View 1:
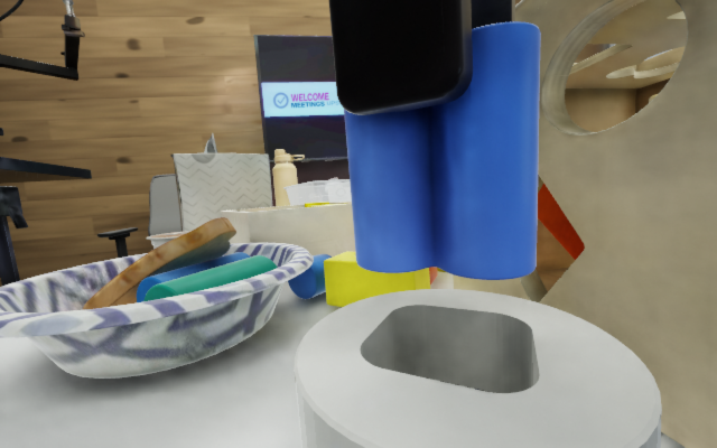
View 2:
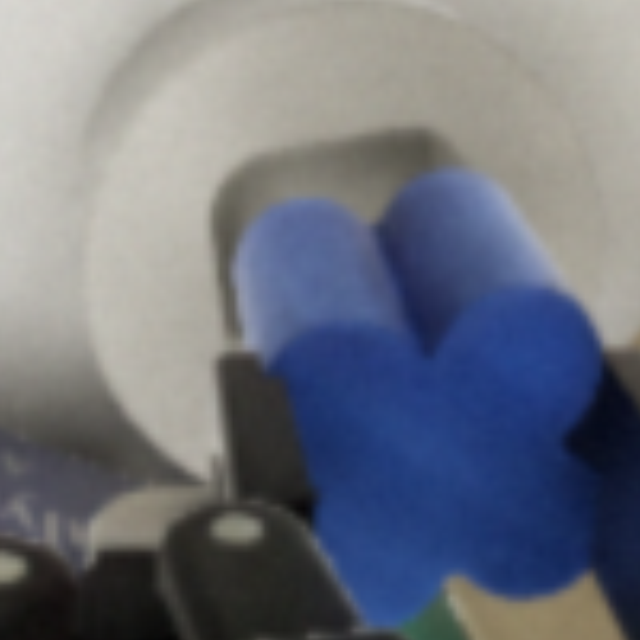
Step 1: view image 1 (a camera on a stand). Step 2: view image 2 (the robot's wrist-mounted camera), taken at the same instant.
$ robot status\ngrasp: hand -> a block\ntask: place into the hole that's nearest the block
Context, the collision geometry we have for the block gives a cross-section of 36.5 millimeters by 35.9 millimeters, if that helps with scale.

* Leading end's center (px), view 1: (443, 250)
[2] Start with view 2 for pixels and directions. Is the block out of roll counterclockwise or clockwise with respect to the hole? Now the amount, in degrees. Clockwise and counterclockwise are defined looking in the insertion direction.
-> Counterclockwise, 3°
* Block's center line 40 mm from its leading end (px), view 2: (443, 468)
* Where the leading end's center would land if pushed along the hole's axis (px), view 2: (354, 267)
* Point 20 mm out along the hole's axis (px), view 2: (382, 319)
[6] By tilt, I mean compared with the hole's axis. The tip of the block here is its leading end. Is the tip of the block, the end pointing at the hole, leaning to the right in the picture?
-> Yes
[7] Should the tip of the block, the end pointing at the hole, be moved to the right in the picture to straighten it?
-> No
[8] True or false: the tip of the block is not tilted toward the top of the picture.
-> False
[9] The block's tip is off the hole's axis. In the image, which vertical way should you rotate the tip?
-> Down
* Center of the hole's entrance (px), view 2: (351, 269)
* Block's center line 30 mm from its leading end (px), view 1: (439, 120)
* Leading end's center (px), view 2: (388, 320)
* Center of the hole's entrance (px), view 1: (447, 336)
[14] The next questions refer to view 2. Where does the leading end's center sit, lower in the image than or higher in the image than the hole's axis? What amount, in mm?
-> Higher, 0.3 mm
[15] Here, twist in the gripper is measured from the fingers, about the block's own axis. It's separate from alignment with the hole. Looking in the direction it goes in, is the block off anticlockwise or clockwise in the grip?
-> anticlockwise
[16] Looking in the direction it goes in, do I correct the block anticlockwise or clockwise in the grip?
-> clockwise
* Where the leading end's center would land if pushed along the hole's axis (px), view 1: (447, 335)
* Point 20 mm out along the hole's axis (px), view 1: (444, 255)
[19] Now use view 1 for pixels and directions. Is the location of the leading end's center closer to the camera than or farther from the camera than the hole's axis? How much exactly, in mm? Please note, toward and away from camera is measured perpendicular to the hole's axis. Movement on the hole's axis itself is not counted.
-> Farther, 0.5 mm
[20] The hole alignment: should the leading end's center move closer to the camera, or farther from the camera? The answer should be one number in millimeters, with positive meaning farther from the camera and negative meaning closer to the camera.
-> -0.5
